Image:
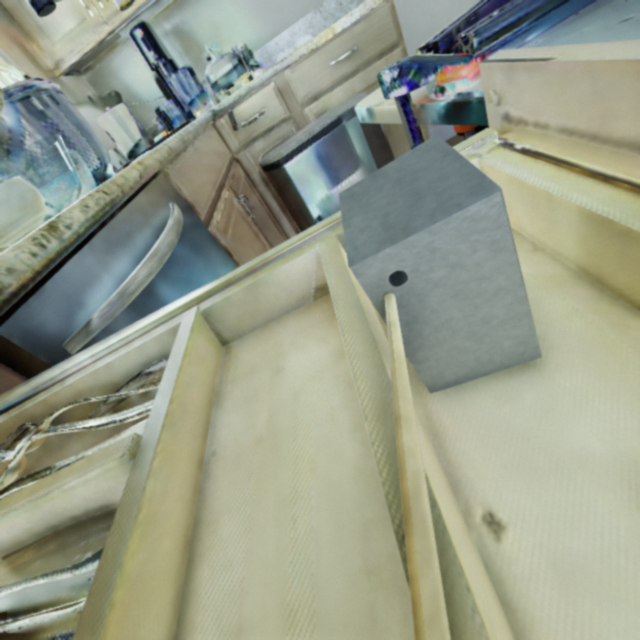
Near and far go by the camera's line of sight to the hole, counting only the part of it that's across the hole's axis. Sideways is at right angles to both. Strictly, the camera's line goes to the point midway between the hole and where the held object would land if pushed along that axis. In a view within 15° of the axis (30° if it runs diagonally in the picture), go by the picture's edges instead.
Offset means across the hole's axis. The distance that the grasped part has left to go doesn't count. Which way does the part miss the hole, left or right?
left

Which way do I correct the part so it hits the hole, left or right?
right

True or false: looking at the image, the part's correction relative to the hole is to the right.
True

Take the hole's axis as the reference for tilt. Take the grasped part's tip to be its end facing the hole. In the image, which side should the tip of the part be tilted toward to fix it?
Left

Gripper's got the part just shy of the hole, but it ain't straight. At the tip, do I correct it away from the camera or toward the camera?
Away

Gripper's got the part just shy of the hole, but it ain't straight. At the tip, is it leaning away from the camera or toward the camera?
Toward

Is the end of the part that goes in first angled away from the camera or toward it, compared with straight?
toward

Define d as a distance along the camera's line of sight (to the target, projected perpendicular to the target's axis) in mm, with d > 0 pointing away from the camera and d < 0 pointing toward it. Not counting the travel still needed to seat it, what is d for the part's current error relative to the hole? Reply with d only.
4.1
